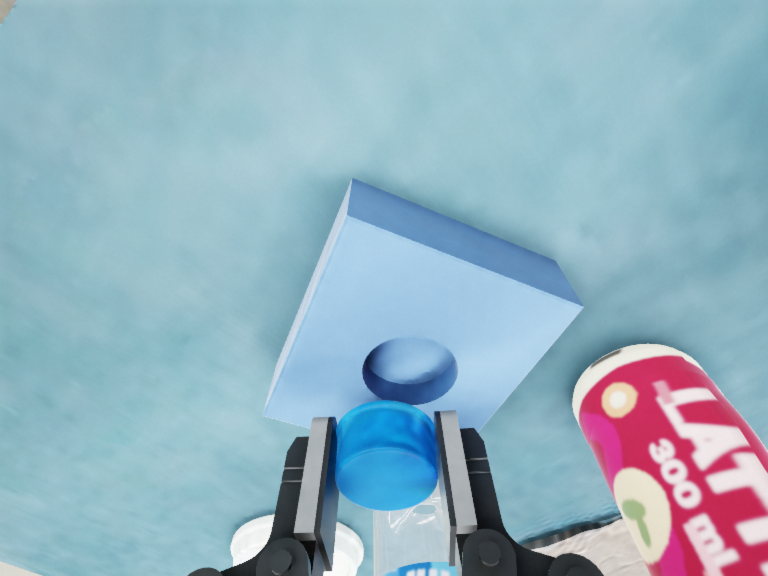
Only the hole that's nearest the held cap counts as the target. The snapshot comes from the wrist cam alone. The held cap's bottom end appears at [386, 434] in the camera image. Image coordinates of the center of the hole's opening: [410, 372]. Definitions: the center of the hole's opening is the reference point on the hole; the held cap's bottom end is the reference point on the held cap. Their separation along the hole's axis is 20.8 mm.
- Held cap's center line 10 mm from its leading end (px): [386, 460]
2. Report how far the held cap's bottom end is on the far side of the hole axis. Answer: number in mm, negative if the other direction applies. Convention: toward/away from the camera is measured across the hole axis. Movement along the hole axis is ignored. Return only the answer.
+6.5
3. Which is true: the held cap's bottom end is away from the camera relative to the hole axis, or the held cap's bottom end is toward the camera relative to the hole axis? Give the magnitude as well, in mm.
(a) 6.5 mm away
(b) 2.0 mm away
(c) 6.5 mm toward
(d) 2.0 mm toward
a
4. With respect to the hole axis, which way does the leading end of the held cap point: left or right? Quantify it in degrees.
1 degree left
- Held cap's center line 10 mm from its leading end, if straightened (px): [386, 461]
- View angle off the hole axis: 45 degrees
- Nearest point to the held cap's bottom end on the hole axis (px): [413, 420]
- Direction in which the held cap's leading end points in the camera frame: [-0.01, -0.54, 0.84]
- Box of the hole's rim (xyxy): [362, 336, 457, 405]
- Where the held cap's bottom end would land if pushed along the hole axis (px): [385, 386]
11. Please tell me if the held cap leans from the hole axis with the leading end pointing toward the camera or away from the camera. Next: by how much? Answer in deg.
1 degree away
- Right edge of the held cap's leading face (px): [436, 432]
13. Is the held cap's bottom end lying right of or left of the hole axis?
Left
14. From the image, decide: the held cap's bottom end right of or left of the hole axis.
Left
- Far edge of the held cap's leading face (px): [387, 465]
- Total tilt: 1 degree
